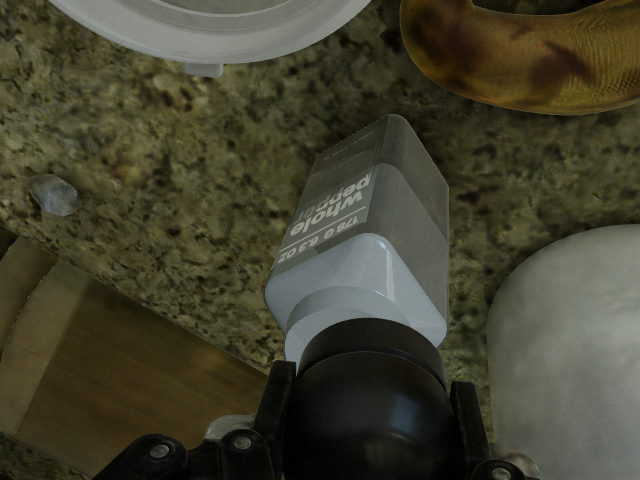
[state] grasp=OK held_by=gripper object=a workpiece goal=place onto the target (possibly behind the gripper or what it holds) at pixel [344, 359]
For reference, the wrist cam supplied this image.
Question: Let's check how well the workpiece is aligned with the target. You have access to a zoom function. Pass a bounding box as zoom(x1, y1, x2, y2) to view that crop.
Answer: zoom(190, 110, 560, 480)
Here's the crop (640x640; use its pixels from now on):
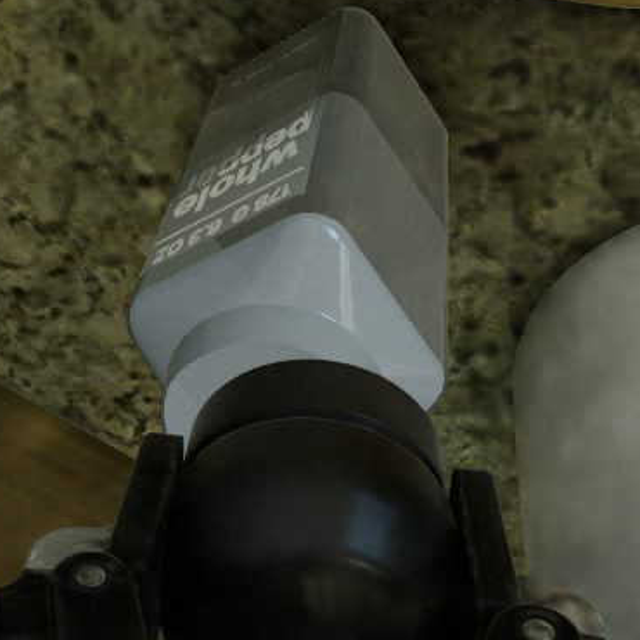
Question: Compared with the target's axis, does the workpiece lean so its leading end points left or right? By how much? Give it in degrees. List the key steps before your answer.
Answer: Leading end at x=313, y=457
30 mm back along its center line: x=307, y=586
If it were straight, that would be at x=296, y=585
The difference has a component of 11.0 px right
At about 6.15 px/mm, that's 11.0 / 6.15 = 1.8 mm
Its tail end leans asin(1.8 / 30) = 3° that way, so its leading end points left
Answer: 3 deg left
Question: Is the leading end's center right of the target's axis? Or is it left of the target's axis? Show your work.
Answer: Leading end at x=313, y=457, target at x=267, y=430
Gap along the axis ≈ 4.4 mm
Pushed straight on, it lands at x=316, y=440
Its miss has a component of 49.6 px right
Scale that way ≈ 5.28 px/mm
Offset = 49.6 / 5.28 = 9.4 mm
Answer: Right
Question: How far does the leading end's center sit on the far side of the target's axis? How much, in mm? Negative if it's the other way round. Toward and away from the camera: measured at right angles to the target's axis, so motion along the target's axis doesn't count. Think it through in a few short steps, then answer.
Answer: Leading end at x=313, y=457, target at x=267, y=430
Gap along the axis ≈ 4.4 mm
Pushed straight on, it lands at x=316, y=440
Its miss has a component of 1.4 px away from the camera
Scale that way ≈ 3.88 px/mm
Offset = 1.4 / 3.88 = 0.4 mm
Answer: 0.4
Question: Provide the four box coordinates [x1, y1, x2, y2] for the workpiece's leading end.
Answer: [189, 356, 441, 546]
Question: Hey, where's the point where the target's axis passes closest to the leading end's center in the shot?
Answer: x=264, y=446
